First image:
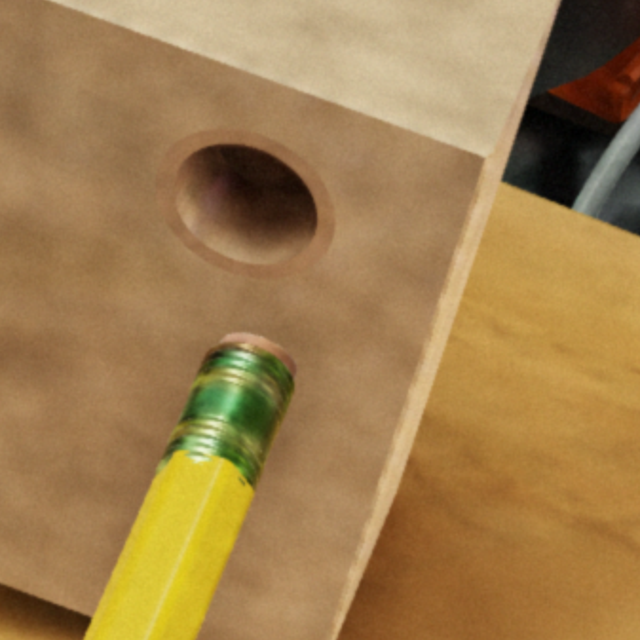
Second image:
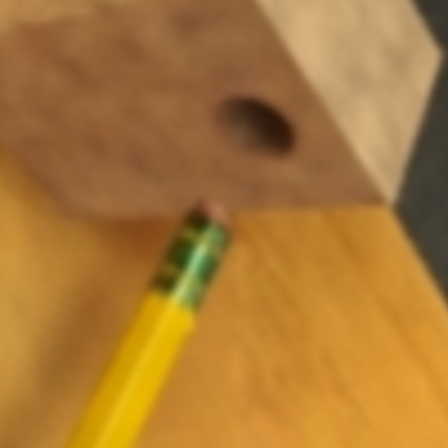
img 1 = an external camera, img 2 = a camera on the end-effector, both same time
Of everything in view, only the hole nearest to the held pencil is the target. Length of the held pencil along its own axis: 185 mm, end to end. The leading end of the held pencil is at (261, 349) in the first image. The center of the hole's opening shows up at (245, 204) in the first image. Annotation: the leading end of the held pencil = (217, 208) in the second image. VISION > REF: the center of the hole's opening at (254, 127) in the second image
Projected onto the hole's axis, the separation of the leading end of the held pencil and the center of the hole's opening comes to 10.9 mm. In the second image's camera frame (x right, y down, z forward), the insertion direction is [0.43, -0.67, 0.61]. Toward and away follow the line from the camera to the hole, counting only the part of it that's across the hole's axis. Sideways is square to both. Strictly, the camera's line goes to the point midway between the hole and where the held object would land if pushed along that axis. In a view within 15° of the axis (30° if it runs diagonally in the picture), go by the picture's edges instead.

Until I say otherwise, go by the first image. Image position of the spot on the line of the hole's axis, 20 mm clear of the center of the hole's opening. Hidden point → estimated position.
(180, 329)
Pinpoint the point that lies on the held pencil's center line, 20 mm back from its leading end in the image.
(199, 498)
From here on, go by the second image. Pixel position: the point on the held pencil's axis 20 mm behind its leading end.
(164, 313)
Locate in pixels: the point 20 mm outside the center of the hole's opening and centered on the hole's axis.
(210, 225)
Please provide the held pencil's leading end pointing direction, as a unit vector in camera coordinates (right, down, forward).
[0.47, -0.70, 0.54]
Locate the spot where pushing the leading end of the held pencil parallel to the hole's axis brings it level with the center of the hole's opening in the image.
(240, 157)
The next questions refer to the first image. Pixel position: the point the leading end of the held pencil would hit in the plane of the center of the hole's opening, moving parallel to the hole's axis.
(294, 281)
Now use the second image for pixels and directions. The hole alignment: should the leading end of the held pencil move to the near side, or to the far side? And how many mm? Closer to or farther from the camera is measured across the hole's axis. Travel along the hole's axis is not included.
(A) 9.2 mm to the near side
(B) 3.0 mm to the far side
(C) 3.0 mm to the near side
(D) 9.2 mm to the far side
A
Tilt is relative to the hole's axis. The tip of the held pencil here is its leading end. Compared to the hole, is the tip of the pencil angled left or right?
Right.
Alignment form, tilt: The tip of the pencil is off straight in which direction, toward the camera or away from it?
The tip is off straight by 4° toward the camera.
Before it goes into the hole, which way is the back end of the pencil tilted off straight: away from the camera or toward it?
The back end is tilted 4° away from the camera.
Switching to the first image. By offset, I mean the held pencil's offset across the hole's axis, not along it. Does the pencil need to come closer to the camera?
Yes.
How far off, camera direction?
5.6 mm too far from the camera.
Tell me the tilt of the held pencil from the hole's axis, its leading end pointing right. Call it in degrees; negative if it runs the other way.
-2
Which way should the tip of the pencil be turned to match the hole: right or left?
Right
